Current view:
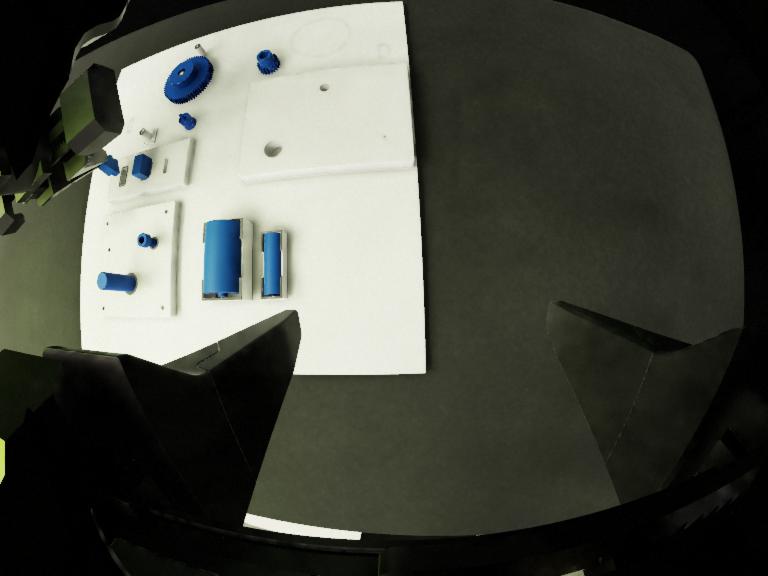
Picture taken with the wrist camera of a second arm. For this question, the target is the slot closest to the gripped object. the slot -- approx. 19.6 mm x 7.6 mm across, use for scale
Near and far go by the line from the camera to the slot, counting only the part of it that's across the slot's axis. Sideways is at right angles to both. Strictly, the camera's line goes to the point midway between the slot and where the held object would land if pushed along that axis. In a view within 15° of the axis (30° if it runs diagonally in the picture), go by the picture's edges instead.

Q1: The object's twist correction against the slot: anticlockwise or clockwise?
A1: The twist correction is clockwise.

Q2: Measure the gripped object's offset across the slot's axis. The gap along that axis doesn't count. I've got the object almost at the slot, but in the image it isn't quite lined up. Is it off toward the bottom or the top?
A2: top

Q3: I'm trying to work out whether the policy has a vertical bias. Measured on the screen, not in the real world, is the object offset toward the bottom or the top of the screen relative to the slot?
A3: Top
